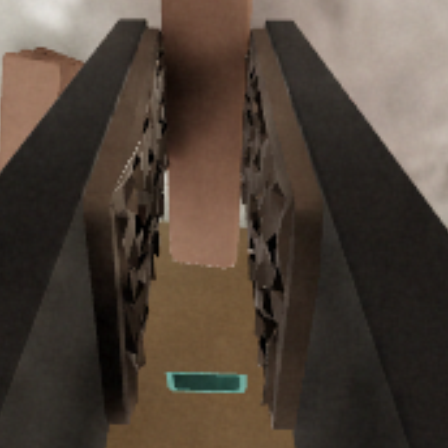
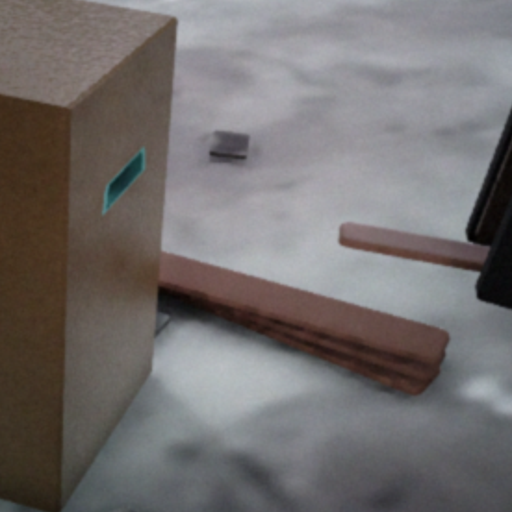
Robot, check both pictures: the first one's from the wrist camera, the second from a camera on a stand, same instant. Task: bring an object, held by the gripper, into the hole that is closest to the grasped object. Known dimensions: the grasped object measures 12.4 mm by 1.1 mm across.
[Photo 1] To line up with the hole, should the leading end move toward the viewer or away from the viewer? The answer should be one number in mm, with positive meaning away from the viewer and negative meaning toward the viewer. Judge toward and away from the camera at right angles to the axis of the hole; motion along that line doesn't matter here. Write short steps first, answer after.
Photo 1: leading end at x=202, y=265, hole at x=207, y=382
Photo 2: leading end at x=339, y=231, hole at x=125, y=178
Let g be the gap along the axis, d the offset away from photo 1's camera, and s the offset to the right in photo 1
s ≈ -6.8 mm
In photo 1 it looks 18.5 mm out along the axis: 0.53 g + 0.85 d + 0.04 s = 18.5
In photo 2 it looks 32.3 mm out along the axis: 0.95 g + 0.05 d - 0.3 s = 32.3
Solving: g = 31.7 mm, d = 2.3 mm
Answer: -2.3
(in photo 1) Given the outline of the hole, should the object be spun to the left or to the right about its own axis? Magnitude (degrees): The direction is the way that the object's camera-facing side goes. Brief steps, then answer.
Across its leading end, its midline runs from x=171, y=261 to x=234, y=269
Matched to the hole, that would run from x=170, y=266 to x=234, y=263
So it's rolled about 13° to the left
Answer: right, 13°
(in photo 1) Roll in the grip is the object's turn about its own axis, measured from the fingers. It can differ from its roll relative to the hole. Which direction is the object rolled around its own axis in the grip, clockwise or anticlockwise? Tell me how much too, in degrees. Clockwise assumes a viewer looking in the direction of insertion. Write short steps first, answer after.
Across its leading end, its midline runs from x=171, y=261 to x=234, y=269
Square in the fingers, that would run from x=170, y=264 to x=234, y=265
So it's rolled about 8° clockwise
Answer: clockwise, 8°
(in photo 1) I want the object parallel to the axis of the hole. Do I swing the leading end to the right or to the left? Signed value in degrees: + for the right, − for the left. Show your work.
Leading end at x=202, y=265
30 mm back along its center line: x=204, y=125
If it were straight, that would be at x=234, y=131
The difference has a component of 31.0 px to the left
At about 6.56 px/mm, that's 31.0 / 6.56 = 4.7 mm
Its tail end leans asin(4.7 / 30) = 9° that way, so its leading end points to the right
Answer: -9
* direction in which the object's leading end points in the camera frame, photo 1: [0.00, 0.83, 0.56]
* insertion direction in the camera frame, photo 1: [-0.15, 0.80, 0.58]
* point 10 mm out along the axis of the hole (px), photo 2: x=189, y=191
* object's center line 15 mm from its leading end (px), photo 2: x=441, y=250
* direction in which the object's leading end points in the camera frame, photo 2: [-0.98, -0.19, 0.08]
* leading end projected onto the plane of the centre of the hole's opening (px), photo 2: x=137, y=188
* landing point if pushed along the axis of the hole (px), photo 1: x=179, y=363
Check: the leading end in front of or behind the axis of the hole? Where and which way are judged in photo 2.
behind
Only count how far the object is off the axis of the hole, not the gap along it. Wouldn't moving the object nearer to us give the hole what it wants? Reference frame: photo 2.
Yes
